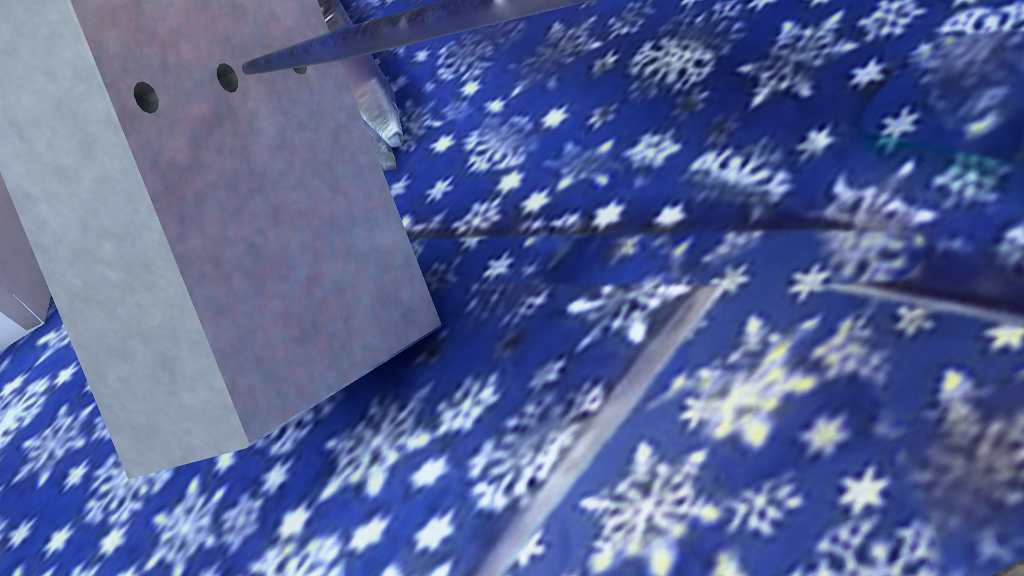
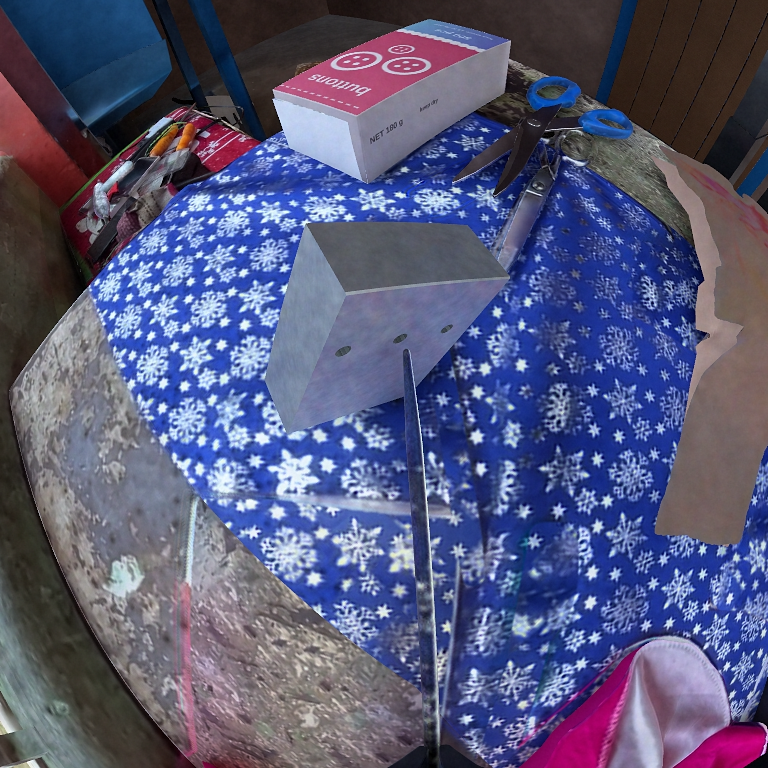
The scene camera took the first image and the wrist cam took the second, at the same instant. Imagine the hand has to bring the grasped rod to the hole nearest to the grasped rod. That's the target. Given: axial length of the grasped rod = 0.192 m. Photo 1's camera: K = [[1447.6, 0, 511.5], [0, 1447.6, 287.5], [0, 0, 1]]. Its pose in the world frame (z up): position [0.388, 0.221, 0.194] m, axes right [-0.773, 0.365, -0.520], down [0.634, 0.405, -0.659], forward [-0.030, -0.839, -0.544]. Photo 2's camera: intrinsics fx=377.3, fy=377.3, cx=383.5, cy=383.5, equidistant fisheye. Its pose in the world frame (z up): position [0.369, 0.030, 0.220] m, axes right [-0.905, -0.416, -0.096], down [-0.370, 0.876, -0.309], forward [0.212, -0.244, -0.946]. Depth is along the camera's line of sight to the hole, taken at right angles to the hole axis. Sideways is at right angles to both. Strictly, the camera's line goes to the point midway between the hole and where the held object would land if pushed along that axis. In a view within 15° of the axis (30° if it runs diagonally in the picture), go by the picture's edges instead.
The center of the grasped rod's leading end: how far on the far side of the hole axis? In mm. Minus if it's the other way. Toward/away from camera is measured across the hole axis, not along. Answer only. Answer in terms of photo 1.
0
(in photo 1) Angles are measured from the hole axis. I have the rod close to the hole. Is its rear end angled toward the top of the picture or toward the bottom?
Bottom
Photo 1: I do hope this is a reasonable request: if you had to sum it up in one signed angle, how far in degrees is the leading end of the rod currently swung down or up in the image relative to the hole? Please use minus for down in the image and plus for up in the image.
+5°
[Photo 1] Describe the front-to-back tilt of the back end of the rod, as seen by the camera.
Leaning toward the camera
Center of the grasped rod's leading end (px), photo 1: (244, 69)
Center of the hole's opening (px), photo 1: (227, 77)
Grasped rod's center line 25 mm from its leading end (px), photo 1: (324, 48)
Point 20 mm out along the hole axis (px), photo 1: (319, 37)
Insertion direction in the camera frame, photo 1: [-0.83, 0.25, 0.49]
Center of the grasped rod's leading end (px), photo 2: (406, 348)
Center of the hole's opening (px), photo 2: (400, 338)
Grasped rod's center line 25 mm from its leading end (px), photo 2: (412, 423)
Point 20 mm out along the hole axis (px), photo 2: (431, 390)
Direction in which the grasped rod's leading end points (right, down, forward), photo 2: [-0.05, -0.91, 0.41]
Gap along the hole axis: 4 mm
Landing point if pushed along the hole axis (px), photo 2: (400, 338)
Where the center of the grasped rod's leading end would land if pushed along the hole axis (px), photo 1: (226, 76)
